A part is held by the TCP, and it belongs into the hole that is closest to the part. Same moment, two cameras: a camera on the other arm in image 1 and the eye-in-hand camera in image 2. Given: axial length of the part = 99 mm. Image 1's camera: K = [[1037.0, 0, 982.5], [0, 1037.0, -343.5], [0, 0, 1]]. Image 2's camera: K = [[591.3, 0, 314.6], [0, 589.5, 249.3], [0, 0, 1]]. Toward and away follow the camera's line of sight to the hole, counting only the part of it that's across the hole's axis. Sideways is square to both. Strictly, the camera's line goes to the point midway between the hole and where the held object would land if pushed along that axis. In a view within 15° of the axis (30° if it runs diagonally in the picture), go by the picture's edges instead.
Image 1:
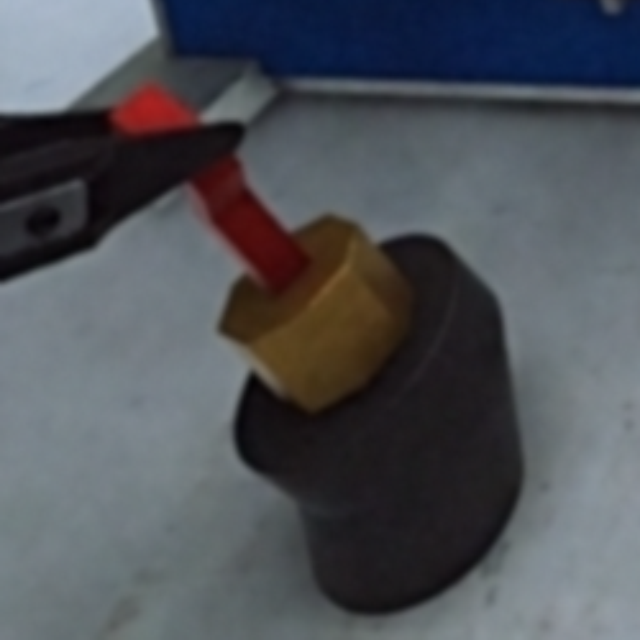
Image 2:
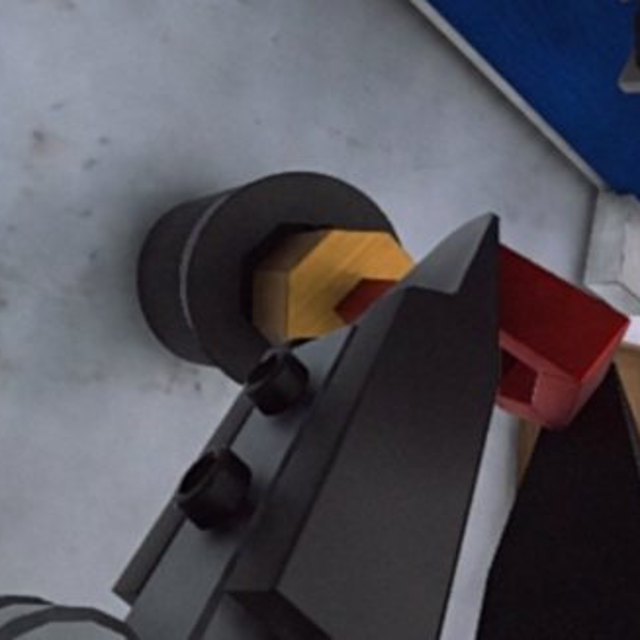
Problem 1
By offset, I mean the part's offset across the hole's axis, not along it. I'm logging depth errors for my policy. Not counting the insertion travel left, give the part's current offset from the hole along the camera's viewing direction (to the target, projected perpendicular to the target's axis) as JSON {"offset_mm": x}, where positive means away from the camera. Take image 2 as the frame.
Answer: {"offset_mm": 3.0}
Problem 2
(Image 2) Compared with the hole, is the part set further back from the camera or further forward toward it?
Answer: Further back
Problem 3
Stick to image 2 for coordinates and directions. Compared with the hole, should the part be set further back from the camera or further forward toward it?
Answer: Further forward
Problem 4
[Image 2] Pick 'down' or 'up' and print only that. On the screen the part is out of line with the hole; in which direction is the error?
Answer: down
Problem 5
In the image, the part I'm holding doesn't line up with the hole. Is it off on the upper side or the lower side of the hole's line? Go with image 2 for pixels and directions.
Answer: lower
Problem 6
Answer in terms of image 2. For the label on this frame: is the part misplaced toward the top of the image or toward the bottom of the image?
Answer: Bottom
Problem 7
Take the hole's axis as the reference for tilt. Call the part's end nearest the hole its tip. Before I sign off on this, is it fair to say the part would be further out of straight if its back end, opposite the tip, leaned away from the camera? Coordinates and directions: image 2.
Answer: Yes
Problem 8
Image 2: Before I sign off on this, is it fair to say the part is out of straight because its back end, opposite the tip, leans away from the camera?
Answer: Yes
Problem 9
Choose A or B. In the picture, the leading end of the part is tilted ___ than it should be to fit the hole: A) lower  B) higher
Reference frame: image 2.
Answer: A
